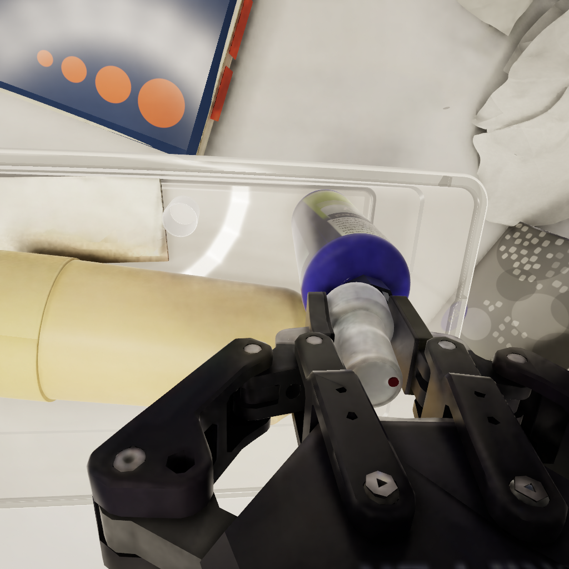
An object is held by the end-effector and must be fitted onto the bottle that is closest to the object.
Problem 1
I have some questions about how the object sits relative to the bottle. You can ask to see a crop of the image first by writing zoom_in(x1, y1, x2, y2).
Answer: zoom_in(270, 240, 430, 400)
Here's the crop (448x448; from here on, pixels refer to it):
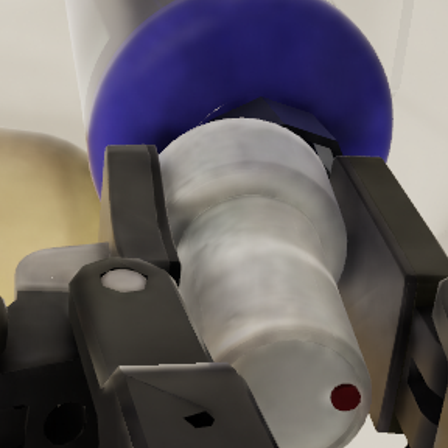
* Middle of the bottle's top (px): [281, 196]
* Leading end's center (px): [233, 205]
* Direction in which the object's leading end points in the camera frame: [-0.01, -0.39, 0.92]
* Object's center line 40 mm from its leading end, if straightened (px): [326, 351]
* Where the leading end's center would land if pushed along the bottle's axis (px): [230, 199]
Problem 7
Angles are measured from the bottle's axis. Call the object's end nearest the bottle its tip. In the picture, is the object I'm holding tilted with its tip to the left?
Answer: No
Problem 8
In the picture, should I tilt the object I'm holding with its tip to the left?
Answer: Yes
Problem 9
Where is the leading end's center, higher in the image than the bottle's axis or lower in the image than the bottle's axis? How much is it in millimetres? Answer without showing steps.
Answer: Lower, 0.2 mm
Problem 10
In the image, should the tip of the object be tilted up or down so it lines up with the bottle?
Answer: down
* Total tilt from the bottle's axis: 6 degrees
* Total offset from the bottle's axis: 7.7 mm
